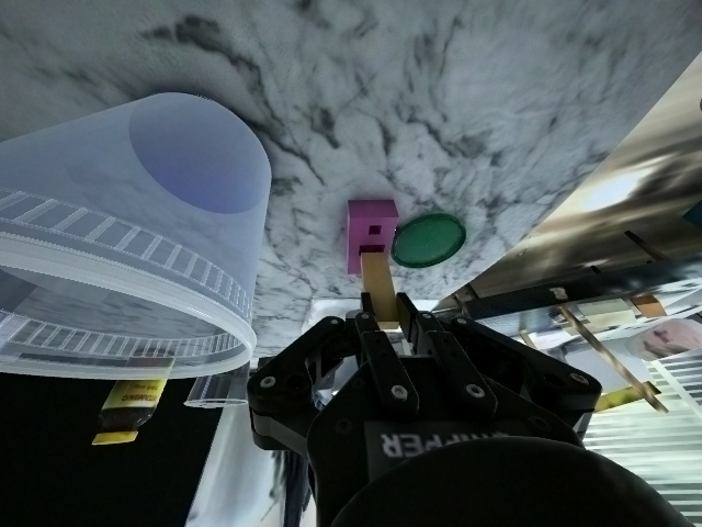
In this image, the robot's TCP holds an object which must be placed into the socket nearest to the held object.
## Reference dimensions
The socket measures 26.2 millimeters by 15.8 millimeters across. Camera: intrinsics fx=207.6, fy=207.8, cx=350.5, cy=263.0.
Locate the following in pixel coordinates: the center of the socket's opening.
[371, 250]

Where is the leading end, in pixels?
[372, 257]

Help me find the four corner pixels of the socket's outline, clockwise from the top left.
[359, 245], [385, 244], [383, 254], [358, 255]

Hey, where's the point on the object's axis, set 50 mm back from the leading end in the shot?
[379, 299]

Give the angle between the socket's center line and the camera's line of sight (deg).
49.0°

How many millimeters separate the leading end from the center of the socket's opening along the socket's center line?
8.2 mm

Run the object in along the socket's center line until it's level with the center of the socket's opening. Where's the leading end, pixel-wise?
[371, 251]

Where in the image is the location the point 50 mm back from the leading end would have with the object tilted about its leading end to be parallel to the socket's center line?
[380, 301]

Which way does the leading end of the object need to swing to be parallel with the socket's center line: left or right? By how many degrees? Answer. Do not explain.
Left, 0.8°

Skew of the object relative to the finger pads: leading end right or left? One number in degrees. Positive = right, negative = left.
-1.7

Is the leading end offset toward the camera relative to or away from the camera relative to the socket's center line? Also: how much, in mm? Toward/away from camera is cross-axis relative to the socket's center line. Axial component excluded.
Away, 1.6 mm

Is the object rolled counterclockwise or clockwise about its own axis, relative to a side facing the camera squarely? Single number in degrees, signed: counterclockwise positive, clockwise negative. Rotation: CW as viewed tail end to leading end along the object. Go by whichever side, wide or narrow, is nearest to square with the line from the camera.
-11.1

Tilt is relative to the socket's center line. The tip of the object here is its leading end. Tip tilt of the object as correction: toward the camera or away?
As correction, the tip should be tilted 3.4° toward the camera.

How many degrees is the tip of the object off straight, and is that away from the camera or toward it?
3.4°, away from the camera

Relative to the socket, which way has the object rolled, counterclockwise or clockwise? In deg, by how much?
Counterclockwise, 0.9°
